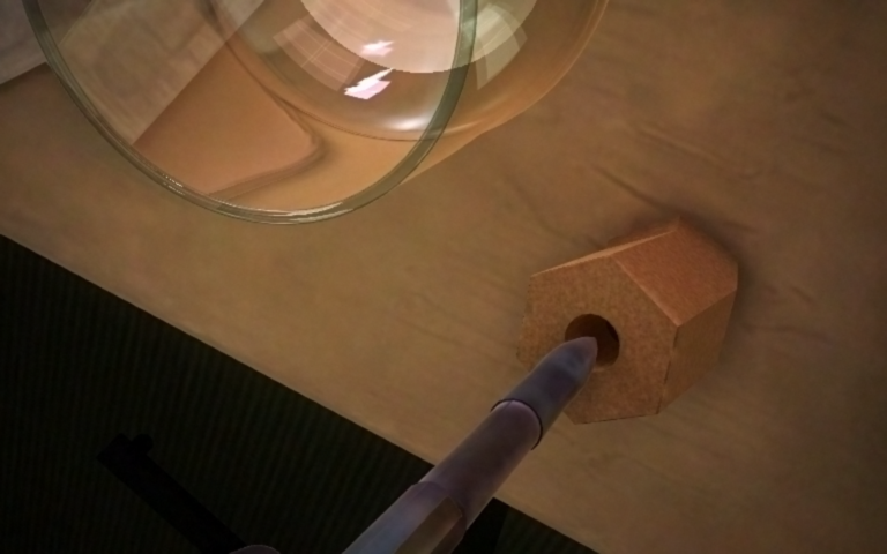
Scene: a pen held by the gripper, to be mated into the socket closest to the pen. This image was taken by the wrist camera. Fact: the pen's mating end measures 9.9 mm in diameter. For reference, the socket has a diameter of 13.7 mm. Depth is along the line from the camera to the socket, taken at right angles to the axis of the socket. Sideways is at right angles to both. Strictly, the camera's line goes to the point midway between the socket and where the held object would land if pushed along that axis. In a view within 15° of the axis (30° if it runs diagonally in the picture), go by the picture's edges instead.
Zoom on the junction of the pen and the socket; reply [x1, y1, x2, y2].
[440, 260, 660, 480]
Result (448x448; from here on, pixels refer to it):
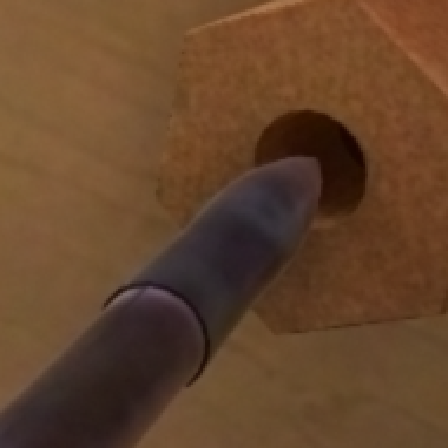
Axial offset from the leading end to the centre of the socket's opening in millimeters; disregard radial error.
2.4 mm
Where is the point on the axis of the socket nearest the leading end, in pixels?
x=299, y=174
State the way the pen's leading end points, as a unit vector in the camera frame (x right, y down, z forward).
[0.42, -0.22, 0.88]
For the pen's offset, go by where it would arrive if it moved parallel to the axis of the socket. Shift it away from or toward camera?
Away
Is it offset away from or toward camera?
Toward
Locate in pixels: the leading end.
x=313, y=163
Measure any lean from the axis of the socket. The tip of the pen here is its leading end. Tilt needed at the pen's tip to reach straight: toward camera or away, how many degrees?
Toward, 7°
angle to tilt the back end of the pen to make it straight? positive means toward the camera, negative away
-7°
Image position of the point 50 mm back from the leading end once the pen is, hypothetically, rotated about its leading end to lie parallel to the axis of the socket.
x=61, y=301
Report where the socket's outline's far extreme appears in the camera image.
x=262, y=195
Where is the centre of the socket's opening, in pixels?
x=309, y=169
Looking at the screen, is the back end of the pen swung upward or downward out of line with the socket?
downward
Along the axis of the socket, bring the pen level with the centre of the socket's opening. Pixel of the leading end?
x=322, y=158
